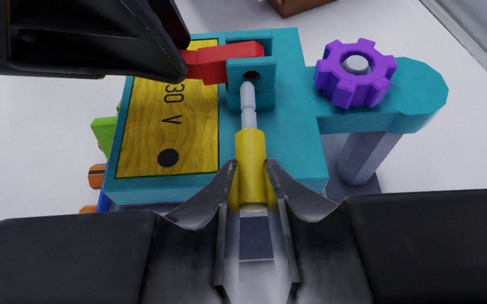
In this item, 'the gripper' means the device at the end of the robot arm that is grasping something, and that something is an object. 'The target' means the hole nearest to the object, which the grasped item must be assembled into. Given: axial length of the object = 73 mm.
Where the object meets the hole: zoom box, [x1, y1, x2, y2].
[190, 40, 290, 140]
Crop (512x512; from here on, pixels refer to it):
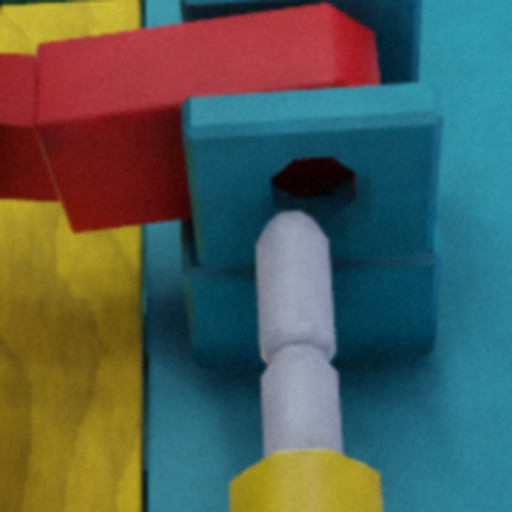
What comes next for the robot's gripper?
Swing the object's rear end 3° towards the camera, pivoting on its leading end. Shift the object 3 mm right. Then slide it straight in.
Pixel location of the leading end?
x=291, y=224
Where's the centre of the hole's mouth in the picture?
x=315, y=197
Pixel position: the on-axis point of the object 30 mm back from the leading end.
x=303, y=453
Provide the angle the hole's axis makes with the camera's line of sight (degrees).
46°
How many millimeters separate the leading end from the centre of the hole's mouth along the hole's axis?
3 mm
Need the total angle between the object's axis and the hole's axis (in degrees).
3°
